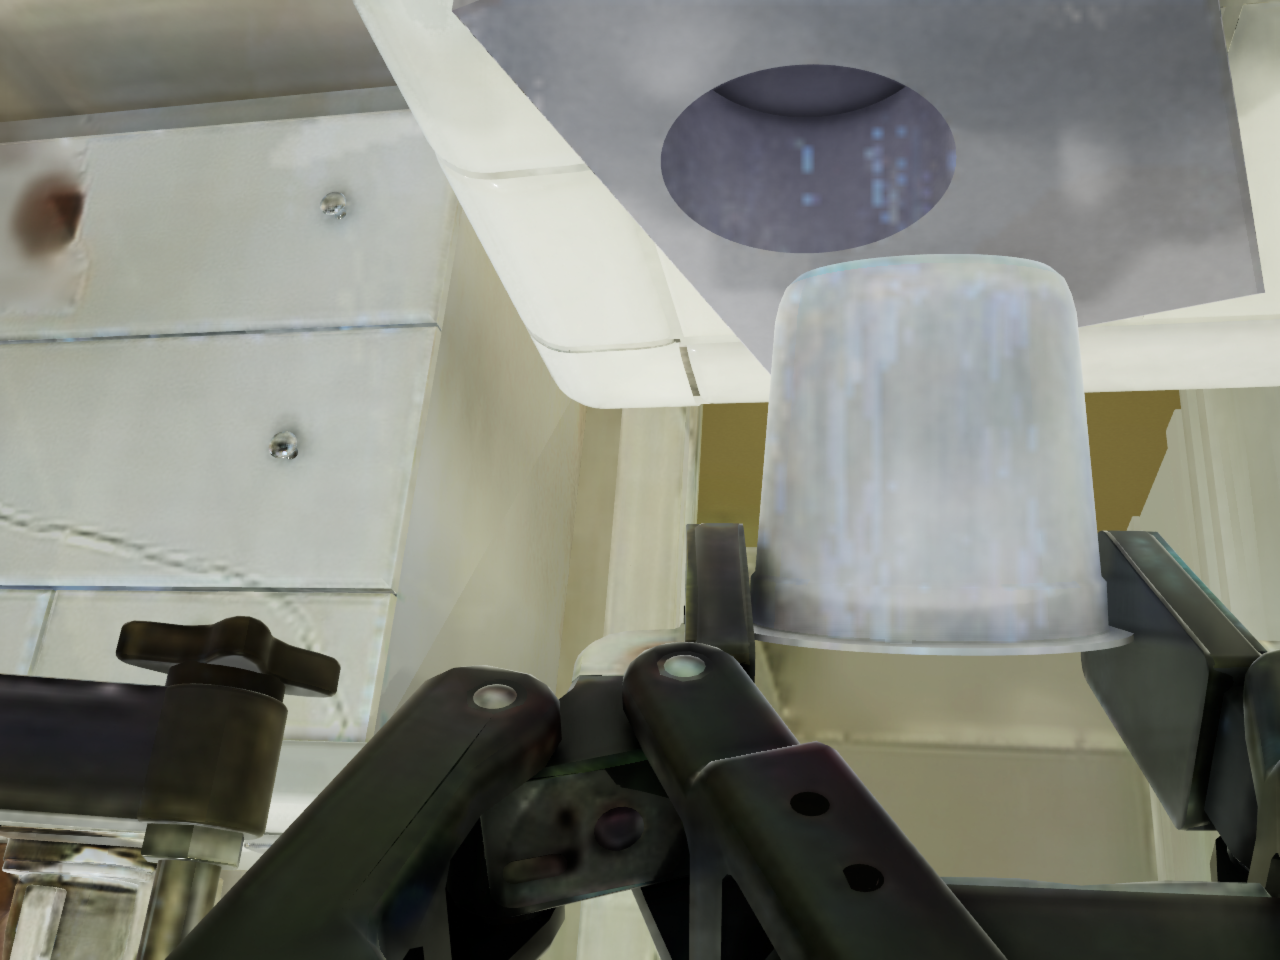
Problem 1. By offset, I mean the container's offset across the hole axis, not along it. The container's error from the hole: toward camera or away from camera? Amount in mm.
Toward camera, 9.1 mm.
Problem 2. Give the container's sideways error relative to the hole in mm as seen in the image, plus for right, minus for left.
+15.8 mm
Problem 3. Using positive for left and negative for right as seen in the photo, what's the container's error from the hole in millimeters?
-15.8 mm
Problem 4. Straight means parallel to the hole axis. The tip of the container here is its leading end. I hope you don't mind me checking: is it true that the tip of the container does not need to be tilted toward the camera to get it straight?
Yes
